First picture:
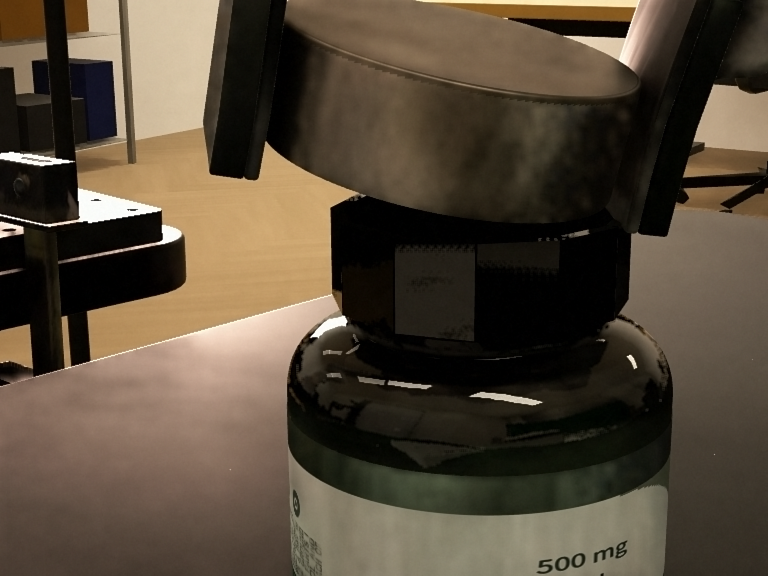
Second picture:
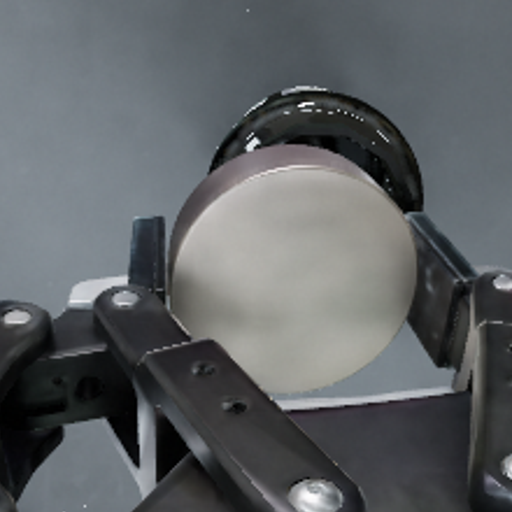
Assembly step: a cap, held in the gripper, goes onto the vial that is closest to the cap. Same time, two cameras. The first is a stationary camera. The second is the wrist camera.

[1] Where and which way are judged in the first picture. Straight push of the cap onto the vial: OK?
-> Not yet. Tilt the cap's back end 12° left and 7° farther from the camera, pivoting on its leading end. Shift the cap 7 mm right and 8 mm farther from the camera. Then push it straight on.
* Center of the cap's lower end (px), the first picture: (436, 156)
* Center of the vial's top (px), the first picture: (479, 208)
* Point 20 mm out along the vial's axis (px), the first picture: (481, 83)
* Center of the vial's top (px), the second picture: (319, 222)
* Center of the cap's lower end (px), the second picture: (284, 255)
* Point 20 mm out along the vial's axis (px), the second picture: (324, 240)
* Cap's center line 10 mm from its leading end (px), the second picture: (291, 273)
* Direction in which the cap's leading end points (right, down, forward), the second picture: [-0.01, -0.21, 0.98]
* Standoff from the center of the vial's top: 10 mm
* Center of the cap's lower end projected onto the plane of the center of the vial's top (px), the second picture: (284, 246)
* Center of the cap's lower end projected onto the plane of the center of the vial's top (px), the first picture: (435, 219)
